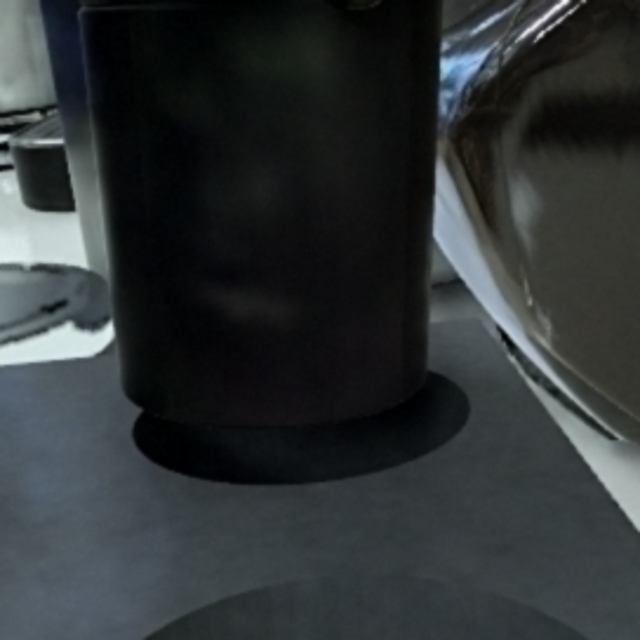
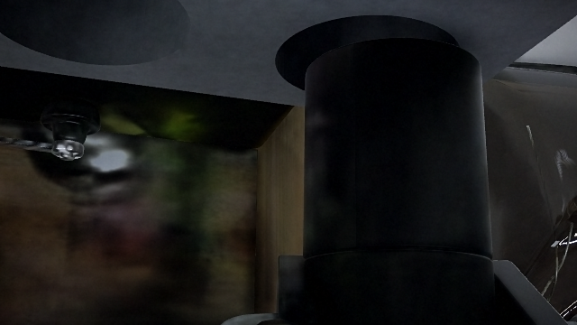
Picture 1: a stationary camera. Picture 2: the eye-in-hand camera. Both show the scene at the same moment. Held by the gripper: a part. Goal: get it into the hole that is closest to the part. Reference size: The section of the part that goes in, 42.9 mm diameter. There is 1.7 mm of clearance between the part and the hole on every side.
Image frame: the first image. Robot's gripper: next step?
Swing the part's rear end 3 deg to the left, pivoting on its leading end. Move the part 0.0032 m to the right and 0.0052 m nearer to the camera. Then push it straight in.
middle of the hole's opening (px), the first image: (299, 412)
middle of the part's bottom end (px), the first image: (272, 374)
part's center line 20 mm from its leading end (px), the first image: (267, 227)
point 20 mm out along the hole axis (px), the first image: (287, 265)
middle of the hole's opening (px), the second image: (366, 62)
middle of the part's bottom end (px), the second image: (391, 74)
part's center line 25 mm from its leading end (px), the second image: (394, 172)
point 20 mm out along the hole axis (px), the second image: (368, 137)
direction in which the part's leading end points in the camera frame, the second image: [0.02, -0.96, 0.27]
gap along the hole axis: 0.0039 m
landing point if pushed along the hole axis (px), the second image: (391, 60)
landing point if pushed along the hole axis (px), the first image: (275, 400)
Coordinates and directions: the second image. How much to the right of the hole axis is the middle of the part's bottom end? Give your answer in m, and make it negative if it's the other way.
0.0060
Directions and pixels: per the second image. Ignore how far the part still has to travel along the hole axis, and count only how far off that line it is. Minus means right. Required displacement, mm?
6.0 mm
